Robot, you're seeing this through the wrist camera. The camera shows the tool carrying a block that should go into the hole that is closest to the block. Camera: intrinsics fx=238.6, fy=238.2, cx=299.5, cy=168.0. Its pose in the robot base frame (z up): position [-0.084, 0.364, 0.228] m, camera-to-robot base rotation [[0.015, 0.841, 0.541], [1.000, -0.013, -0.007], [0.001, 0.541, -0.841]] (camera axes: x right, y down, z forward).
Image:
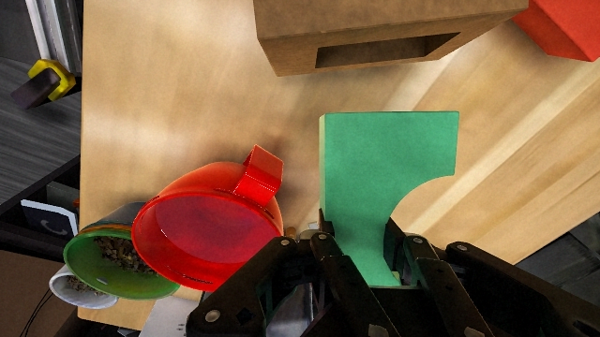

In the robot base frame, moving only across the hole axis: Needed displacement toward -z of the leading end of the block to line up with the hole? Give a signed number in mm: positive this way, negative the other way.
1.6
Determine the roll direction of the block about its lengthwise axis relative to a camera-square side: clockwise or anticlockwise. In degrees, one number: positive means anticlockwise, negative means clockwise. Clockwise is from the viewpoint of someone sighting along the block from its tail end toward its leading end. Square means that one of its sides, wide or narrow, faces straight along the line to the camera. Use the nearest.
-19
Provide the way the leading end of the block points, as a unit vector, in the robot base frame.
[-0.91, 0.00, -0.40]
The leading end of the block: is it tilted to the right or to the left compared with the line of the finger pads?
left
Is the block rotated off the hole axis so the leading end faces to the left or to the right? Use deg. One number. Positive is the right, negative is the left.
5
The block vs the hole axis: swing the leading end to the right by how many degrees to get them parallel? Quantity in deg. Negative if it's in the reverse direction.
-5
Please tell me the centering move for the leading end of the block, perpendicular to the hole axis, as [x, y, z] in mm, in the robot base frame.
[0.7, 0.5, -1.6]
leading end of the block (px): (380, 113)
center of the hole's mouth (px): (377, 52)
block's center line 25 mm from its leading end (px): (379, 153)
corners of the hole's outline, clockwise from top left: (317, 47), (462, 31), (424, 56), (315, 68)
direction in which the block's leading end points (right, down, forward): [-0.02, -0.99, -0.15]
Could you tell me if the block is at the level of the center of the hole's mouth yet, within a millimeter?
no
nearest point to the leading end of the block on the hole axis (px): (380, 113)
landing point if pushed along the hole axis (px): (377, 51)
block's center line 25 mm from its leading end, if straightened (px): (382, 153)
